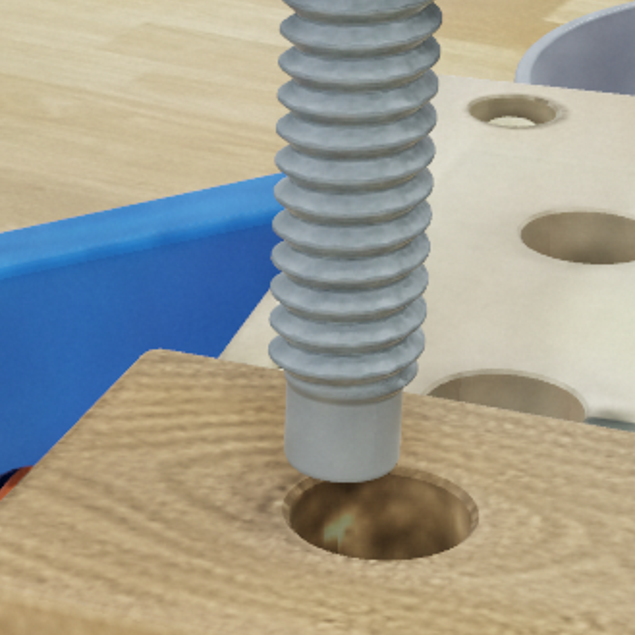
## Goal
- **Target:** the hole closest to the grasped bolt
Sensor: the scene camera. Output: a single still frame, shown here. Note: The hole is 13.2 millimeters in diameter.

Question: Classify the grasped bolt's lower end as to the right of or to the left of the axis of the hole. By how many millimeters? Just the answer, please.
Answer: 2.9 mm left
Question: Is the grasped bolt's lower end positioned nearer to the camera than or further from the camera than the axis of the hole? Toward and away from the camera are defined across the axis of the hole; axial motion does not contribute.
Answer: Further
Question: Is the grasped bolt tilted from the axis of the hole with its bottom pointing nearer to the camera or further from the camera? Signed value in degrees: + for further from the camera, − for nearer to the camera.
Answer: -1
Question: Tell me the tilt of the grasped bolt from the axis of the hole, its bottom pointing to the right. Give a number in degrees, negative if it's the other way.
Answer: -1
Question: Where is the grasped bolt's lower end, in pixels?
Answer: (341, 459)
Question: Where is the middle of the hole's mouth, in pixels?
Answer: (380, 511)
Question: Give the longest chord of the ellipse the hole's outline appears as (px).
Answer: 184
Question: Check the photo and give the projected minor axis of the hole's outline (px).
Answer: 89
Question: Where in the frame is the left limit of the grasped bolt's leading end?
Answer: (283, 456)
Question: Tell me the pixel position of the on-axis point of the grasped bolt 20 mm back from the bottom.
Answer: (352, 202)
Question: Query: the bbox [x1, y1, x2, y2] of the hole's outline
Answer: [288, 468, 472, 557]
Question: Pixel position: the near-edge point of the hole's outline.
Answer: (380, 557)
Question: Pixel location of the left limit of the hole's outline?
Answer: (288, 507)
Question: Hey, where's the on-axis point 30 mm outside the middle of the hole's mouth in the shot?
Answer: (391, 122)
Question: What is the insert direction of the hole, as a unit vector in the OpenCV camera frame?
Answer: [0.00, 0.95, 0.31]
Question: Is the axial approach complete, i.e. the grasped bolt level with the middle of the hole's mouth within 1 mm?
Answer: No
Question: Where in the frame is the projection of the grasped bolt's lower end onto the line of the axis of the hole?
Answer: (381, 472)
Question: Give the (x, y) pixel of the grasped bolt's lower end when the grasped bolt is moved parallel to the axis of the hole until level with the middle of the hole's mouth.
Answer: (340, 498)
